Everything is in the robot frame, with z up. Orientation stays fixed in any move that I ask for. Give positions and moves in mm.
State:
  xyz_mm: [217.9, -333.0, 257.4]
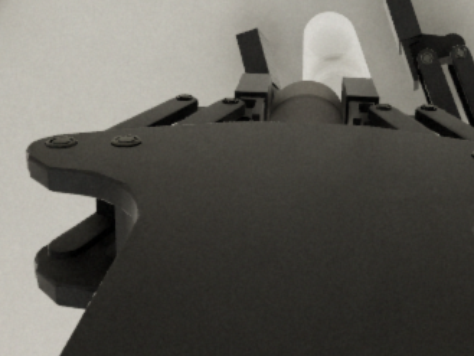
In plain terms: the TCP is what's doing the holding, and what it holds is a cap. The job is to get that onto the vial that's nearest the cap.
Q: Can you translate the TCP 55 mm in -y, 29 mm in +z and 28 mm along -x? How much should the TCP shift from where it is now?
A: [-28.0, -55.0, 29.0]
